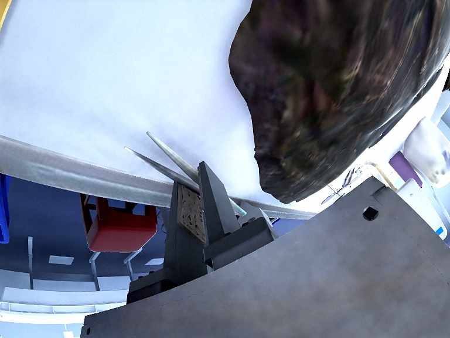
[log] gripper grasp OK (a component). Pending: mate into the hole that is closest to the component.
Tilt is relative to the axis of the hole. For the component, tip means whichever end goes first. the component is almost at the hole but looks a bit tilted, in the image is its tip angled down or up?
its tip is angled down.
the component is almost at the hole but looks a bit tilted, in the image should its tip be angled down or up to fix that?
its tip should be angled up.
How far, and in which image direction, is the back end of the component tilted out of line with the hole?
3.5° to the left
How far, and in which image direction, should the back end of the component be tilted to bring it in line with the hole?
3.5° to the right
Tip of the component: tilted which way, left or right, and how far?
3.5° to the right
